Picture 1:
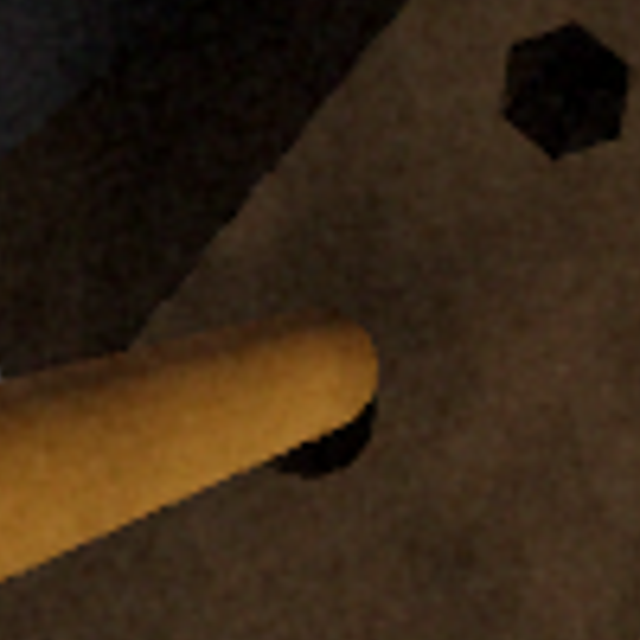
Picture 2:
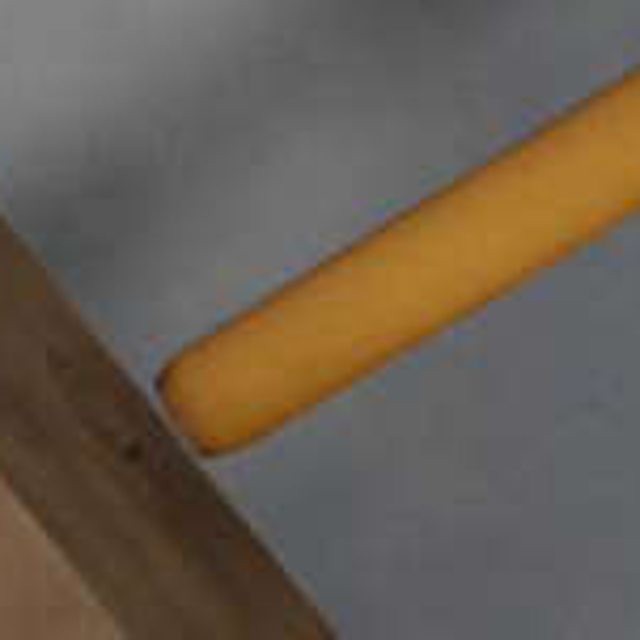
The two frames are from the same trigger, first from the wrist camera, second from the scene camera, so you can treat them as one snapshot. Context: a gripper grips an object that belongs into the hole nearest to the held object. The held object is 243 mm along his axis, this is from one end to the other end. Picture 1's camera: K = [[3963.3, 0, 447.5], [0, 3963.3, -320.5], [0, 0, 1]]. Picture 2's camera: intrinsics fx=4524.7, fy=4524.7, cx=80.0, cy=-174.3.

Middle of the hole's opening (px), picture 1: [305, 407]
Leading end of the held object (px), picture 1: [324, 366]
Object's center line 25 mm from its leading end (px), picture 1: [226, 399]
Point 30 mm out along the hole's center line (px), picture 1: [173, 564]
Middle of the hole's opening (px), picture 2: [94, 406]
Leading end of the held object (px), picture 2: [180, 419]
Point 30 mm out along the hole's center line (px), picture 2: [504, 57]
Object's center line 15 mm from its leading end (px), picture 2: [411, 277]
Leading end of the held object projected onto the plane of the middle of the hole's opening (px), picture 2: [137, 455]
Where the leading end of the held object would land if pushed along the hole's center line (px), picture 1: [336, 352]
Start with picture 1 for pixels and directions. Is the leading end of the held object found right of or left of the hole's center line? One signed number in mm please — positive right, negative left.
1.7
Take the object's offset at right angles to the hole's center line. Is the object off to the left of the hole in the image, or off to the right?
It's off to the right.
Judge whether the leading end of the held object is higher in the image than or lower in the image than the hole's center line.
Higher
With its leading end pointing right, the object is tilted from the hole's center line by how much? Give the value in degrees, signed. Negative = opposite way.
-1
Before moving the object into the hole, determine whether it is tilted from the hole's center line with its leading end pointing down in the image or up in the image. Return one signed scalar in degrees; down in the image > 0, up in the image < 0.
10
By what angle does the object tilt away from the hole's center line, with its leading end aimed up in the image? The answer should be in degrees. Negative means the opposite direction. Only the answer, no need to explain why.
-10
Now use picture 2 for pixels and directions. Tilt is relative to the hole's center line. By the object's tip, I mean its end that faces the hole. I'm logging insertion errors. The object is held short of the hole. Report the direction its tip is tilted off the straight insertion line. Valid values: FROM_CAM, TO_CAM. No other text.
TO_CAM
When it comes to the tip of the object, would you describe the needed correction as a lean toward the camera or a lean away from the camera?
Away
